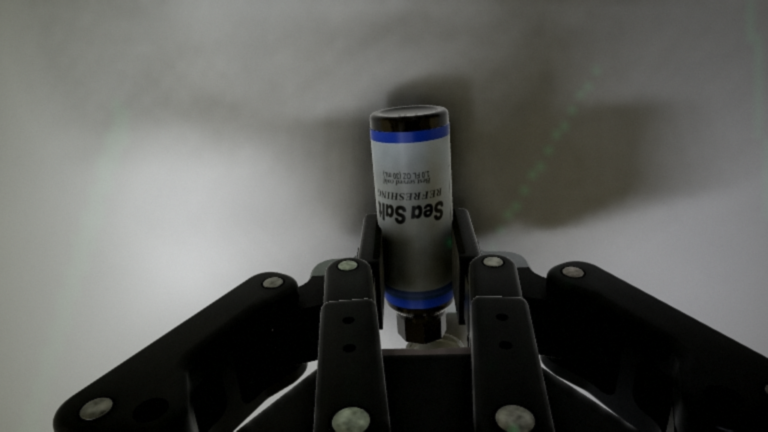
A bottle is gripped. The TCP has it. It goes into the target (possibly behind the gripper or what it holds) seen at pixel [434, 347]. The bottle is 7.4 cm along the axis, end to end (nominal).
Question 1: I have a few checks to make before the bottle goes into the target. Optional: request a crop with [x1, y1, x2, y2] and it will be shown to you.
[260, 182, 510, 432]
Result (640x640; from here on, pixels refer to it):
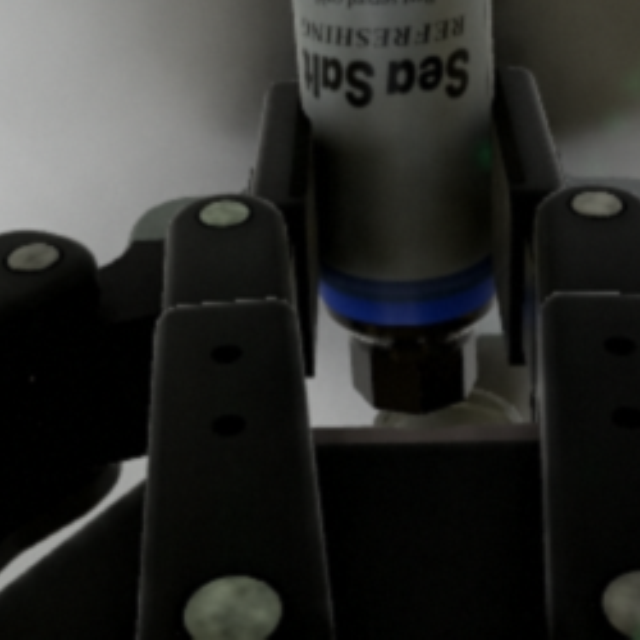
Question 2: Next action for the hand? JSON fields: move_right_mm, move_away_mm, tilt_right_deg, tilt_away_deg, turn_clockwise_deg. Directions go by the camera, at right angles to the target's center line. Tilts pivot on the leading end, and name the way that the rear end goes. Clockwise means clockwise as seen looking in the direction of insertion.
{"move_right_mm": 4.0, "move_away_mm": 1.9, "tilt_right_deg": 0, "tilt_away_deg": 0, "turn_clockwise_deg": 0}
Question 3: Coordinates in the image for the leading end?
[414, 381]
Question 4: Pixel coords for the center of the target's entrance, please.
[447, 424]
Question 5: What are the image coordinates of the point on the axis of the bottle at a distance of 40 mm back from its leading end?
[397, 98]
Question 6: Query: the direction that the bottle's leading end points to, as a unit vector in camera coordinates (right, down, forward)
[0.08, 0.94, 0.33]
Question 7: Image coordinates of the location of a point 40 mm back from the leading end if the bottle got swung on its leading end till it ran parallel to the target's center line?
[399, 97]
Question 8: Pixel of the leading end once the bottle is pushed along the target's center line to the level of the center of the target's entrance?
[417, 434]
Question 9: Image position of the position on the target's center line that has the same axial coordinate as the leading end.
[444, 372]
